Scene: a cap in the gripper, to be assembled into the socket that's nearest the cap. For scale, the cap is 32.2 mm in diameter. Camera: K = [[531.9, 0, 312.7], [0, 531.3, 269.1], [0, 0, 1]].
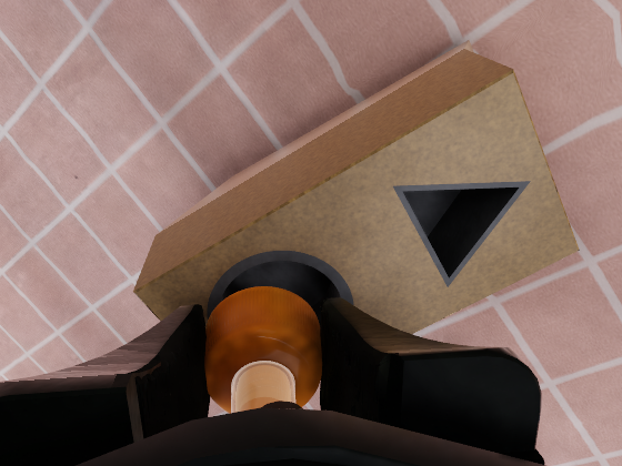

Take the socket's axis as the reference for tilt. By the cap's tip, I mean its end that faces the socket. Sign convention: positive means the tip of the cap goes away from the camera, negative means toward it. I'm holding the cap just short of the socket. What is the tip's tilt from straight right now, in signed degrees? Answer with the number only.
3

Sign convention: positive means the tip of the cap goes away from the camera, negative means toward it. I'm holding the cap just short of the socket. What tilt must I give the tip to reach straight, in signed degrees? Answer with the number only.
-3

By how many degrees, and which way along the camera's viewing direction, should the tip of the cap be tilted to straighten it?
3° toward the camera

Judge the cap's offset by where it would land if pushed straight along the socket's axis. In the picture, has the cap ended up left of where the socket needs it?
Yes

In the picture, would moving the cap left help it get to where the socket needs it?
No
